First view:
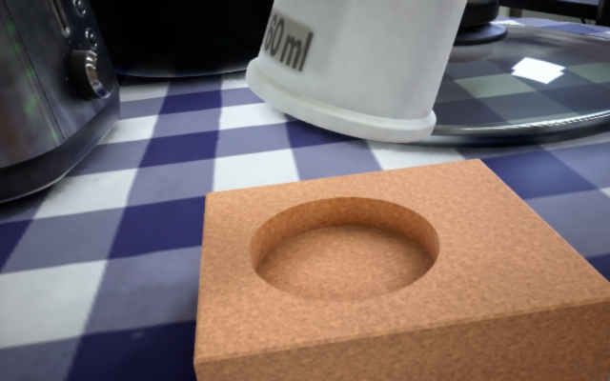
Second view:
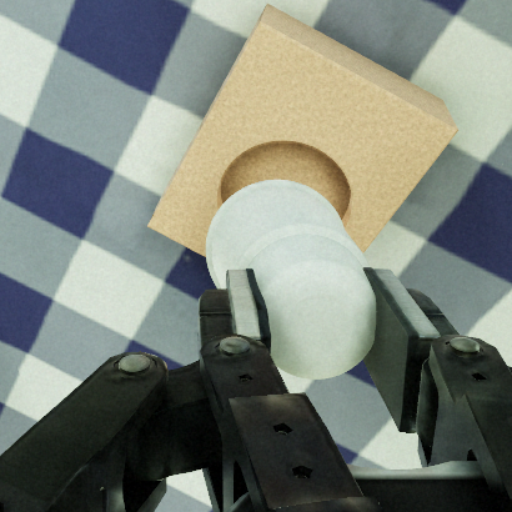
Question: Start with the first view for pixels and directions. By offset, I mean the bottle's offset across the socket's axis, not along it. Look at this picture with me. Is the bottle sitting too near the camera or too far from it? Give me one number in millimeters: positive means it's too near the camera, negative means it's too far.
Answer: -1.9 mm

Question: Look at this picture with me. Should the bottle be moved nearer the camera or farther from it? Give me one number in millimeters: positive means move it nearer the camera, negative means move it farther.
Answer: +1.9 mm

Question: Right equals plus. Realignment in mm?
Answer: -1.0 mm

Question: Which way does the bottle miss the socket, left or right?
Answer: right

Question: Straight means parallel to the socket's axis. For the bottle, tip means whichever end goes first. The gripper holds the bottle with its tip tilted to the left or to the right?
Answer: The tip is tilted to the left.

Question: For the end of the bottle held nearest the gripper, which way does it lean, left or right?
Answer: right
